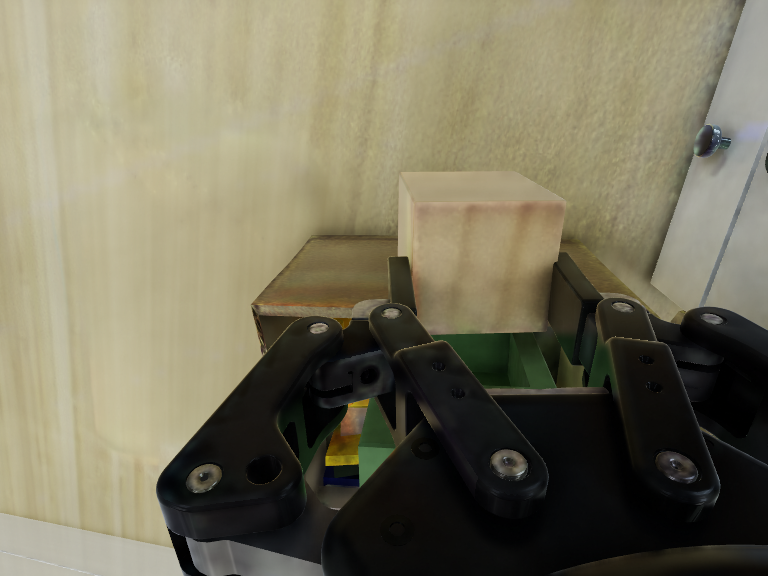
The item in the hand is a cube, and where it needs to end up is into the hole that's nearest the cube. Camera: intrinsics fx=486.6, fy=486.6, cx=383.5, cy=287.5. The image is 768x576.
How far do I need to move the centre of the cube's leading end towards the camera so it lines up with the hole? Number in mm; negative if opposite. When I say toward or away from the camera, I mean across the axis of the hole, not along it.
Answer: -11.7

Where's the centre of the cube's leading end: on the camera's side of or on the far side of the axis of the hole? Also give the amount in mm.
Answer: camera's side, 11.7 mm

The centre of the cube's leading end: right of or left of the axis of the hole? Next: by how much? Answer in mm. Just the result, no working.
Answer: left, 0.1 mm

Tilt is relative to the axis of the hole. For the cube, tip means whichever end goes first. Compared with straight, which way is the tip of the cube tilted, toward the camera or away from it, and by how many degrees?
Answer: Away from the camera, 3°

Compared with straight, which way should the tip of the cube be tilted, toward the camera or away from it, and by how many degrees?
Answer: Toward the camera, 3°

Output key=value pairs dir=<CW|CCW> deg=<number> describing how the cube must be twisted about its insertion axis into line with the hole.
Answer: dir=CW deg=9

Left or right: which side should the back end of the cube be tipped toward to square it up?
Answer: Left

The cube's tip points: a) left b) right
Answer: a

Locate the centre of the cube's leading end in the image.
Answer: [463, 302]

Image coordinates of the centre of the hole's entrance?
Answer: [461, 352]

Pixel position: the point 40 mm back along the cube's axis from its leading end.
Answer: [471, 201]

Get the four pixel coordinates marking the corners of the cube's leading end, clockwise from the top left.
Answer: [397, 278], [504, 276], [547, 332], [410, 336]

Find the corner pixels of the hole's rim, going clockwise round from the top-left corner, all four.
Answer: [408, 326], [510, 329], [530, 387], [400, 381]

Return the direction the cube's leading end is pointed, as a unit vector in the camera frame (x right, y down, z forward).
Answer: [0.00, 0.92, 0.40]

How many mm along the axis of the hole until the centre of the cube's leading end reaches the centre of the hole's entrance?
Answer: 27.7 mm

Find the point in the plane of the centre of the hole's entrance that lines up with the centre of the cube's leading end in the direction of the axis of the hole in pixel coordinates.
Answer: [460, 365]

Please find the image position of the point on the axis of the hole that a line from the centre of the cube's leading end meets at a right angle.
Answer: [464, 292]
